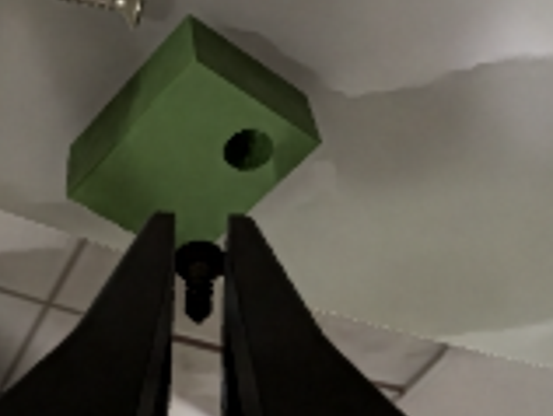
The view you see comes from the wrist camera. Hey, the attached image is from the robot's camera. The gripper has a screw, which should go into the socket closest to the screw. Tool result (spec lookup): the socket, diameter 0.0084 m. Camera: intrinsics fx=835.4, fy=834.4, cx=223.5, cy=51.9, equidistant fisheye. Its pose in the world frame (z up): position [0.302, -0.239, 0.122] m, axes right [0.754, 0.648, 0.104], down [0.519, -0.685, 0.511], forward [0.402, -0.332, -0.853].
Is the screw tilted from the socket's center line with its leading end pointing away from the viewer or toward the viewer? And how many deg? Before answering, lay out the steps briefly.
Leading end at [199, 259]
10 mm back along its center line: [198, 309]
If it were straight, that would be at [206, 313]
The difference has a component of 4.3 px toward the viewer
At about 5.04 px/mm, that's 4.3 / 5.04 = 0.9 mm
Its tail end leans asin(0.9 / 10) = 5° that way, so its leading end points away from the viewer
Final answer: away, 5°
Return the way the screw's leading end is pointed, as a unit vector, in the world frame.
[0.12, 0.01, -0.99]
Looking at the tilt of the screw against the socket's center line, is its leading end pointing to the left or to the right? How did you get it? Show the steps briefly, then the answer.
Leading end at [199, 259]
10 mm back along its center line: [198, 309]
If it were straight, that would be at [206, 313]
The difference has a component of 7.1 px to the left
At about 7.73 px/mm, that's 7.1 / 7.73 = 0.9 mm
Its tail end leans asin(0.9 / 10) = 5° that way, so its leading end points to the right
Final answer: right
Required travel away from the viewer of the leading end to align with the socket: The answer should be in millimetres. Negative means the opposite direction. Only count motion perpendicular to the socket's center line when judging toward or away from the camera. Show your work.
Leading end at [199, 259], socket at [248, 150]
Gap along the axis ≈ 24.9 mm
Pushed straight in, it lands at [187, 151]
Its miss has a component of 9.0 px toward the viewer
Scale that way ≈ 4.84 px/mm
Offset = 9.0 / 4.84 = 1.9 mm
Final answer: 1.9
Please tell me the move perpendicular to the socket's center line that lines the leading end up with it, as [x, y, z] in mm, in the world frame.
[8.0, 6.0, 0.0]
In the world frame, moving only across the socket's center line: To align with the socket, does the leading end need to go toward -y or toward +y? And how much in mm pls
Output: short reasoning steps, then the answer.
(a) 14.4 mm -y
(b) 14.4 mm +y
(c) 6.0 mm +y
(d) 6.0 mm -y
Move to the right ≈ 9.8 mm, along [0.67, 0.74, 0.00]
Move away from the viewer ≈ 1.9 mm, along [0.74, -0.67, 0.00]
y: 9.8 × 0.74 + 1.9 × -0.67 = 6.0 mm
Final answer: c
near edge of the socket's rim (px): [245, 129]
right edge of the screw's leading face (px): [227, 256]
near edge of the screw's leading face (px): [196, 238]
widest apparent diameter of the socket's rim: 52 px
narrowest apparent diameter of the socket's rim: 40 px
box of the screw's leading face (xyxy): [172, 238, 227, 279]
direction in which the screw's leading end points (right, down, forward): [0.00, -0.45, 0.89]
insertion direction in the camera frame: [-0.10, -0.51, 0.85]
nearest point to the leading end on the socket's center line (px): [271, 257]
